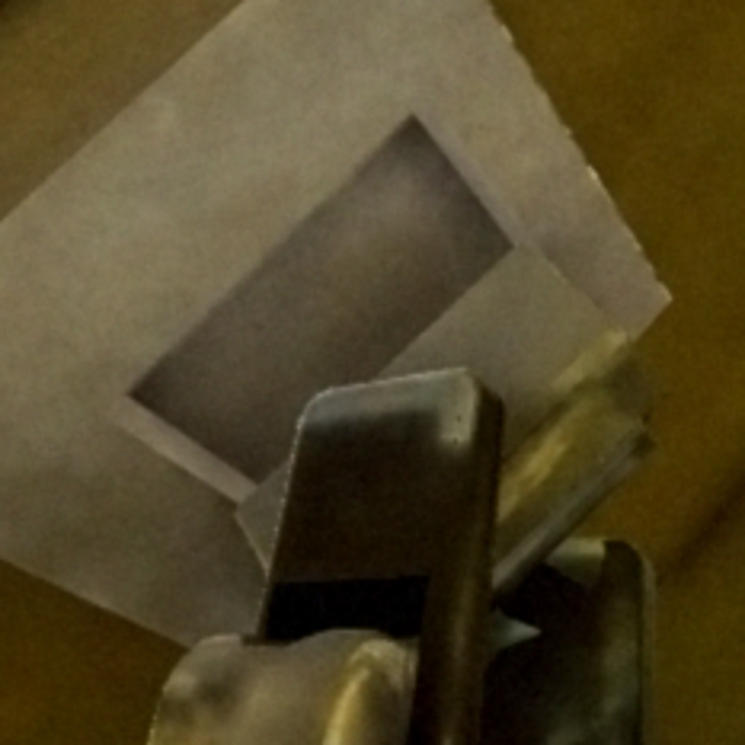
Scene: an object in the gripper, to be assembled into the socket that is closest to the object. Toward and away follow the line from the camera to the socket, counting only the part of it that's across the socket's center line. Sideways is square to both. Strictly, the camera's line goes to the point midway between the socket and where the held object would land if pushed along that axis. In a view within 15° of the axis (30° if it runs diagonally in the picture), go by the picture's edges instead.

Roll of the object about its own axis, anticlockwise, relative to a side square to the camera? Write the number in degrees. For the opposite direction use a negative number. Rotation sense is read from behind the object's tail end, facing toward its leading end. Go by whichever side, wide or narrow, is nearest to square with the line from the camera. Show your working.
Across its leading end, its midline runs from (329, 573) to (585, 326)
Square to the camera, that would run from (323, 568) to (589, 332)
So it's rolled about 4° anticlockwise
Answer: 4
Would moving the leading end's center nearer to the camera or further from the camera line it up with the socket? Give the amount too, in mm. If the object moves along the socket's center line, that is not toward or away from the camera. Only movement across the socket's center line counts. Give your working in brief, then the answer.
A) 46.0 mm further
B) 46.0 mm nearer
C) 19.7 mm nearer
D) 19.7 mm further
Leading end at (460, 446), socket at (381, 351)
Gap along the axis ≈ 2.3 mm
Pushed straight in, it lands at (450, 436)
Its miss has a component of 108.1 px further from the camera
Scale that way ≈ 5.48 px/mm
Offset = 108.1 / 5.48 = 19.7 mm
Answer: C
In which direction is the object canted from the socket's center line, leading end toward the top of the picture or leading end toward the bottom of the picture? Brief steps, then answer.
Leading end at (460, 446)
10 mm back along its center line: (505, 500)
If it were straight, that would be at (509, 495)
The difference has a component of 6.3 px toward the bottom of the picture
At about 8.73 px/mm, that's 6.3 / 8.73 = 0.7 mm
Its tail end leans asin(0.7 / 10) = 4° that way, so its leading end points toward the top of the picture
Answer: Up
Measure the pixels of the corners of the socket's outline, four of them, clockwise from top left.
(101, 414), (429, 93), (584, 306), (340, 570)
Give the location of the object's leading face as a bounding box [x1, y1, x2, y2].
[228, 237, 638, 624]
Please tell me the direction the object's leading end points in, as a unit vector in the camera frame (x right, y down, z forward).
[-0.57, -0.45, 0.69]
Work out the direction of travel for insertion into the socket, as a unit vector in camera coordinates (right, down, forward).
[-0.61, -0.39, 0.69]
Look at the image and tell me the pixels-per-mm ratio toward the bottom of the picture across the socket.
9.0
